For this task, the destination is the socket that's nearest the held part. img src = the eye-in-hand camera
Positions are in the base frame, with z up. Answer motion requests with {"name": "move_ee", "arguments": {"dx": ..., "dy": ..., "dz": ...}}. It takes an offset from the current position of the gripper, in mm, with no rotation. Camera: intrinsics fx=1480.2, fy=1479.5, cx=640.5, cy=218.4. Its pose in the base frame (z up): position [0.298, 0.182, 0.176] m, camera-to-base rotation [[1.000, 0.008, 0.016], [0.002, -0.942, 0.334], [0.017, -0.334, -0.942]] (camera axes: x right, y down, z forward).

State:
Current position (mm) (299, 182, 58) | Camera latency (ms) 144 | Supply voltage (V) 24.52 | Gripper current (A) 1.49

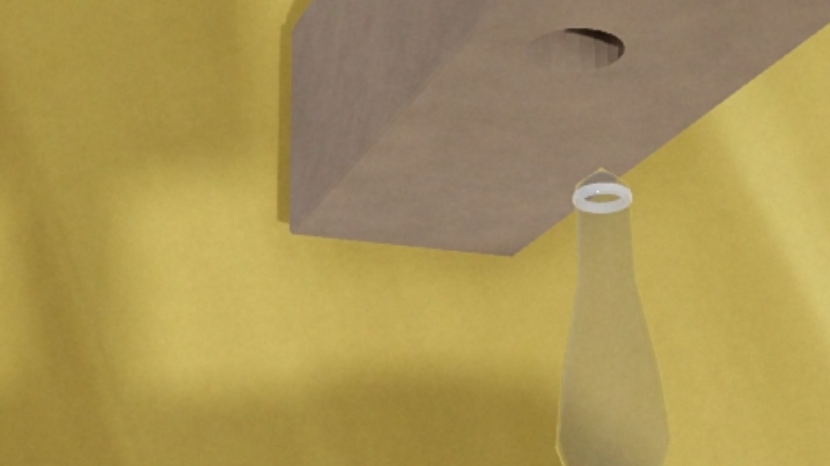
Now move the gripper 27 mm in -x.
{"name": "move_ee", "arguments": {"dx": -27, "dy": 0, "dz": 0}}

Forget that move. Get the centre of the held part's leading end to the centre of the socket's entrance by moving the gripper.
{"name": "move_ee", "arguments": {"dx": -2, "dy": 10, "dz": 4}}
